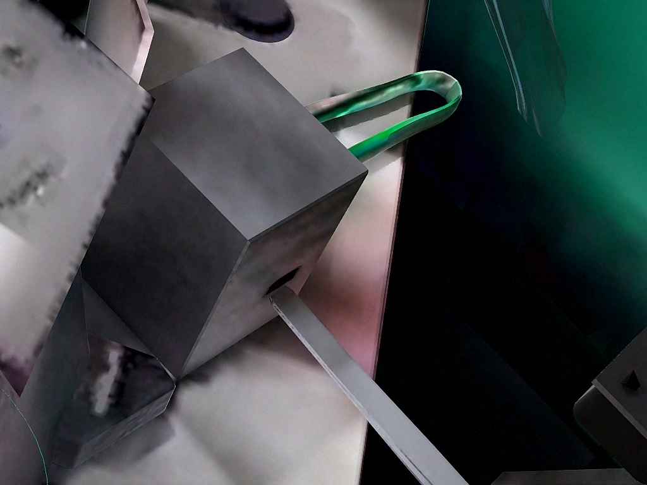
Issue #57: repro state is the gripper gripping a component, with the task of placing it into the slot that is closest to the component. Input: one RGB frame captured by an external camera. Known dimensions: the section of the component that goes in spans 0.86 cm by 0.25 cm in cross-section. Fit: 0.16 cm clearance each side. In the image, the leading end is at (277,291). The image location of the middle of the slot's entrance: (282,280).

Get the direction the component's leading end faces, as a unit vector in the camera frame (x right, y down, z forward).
[-0.67, -0.74, 0.10]
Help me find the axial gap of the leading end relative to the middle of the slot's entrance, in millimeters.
0.5 mm
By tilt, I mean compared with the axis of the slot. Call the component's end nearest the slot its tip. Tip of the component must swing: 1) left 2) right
1
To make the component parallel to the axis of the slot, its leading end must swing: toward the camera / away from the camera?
Away
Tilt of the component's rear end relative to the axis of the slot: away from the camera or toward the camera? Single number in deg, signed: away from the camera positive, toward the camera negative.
9
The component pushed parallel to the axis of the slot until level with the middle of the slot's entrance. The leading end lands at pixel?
(275,290)
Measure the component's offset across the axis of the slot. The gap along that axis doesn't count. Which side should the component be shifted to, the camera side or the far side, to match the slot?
The camera side, 2.2 mm.
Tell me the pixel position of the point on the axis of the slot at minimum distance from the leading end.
(283,282)
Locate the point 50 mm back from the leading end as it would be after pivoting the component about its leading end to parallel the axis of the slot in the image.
(403,421)
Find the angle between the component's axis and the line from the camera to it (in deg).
84 deg
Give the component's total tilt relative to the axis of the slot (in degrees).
9 deg
